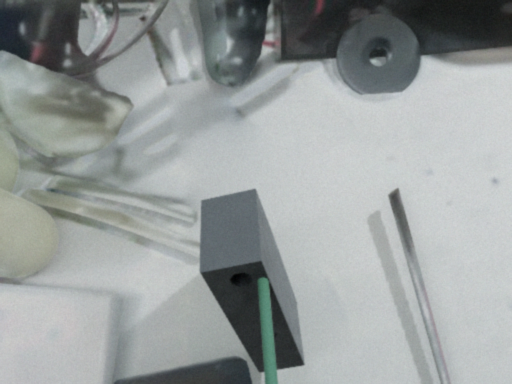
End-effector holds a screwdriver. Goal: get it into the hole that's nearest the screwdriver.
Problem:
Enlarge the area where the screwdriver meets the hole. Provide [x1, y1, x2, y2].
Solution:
[200, 220, 320, 340]
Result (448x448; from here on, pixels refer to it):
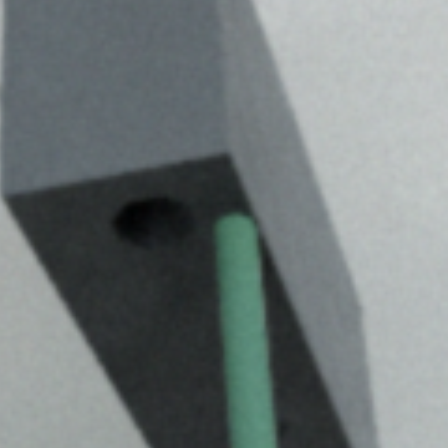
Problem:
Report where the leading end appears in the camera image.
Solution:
(235, 226)
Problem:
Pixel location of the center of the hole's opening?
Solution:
(155, 224)
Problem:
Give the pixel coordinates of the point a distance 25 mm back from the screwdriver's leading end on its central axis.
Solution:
(253, 435)
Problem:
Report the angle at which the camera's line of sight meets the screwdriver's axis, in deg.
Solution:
57 degrees
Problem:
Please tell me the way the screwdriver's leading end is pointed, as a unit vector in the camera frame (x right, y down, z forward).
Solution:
[-0.06, -0.73, 0.68]
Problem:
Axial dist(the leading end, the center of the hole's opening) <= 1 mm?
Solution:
Yes
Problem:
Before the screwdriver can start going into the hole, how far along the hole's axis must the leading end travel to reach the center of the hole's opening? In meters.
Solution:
0.0006 m
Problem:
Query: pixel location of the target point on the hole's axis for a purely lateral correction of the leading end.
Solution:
(155, 228)
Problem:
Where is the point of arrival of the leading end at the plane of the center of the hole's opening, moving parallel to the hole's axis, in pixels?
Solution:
(235, 222)
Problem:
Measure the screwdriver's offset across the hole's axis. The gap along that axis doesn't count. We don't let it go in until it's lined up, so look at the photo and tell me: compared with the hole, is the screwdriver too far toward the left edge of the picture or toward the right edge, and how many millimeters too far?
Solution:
Toward the right edge, 8.9 mm
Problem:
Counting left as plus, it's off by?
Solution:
-8.9 mm
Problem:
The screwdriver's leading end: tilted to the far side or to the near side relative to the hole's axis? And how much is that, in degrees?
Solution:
Near side, 1 degree
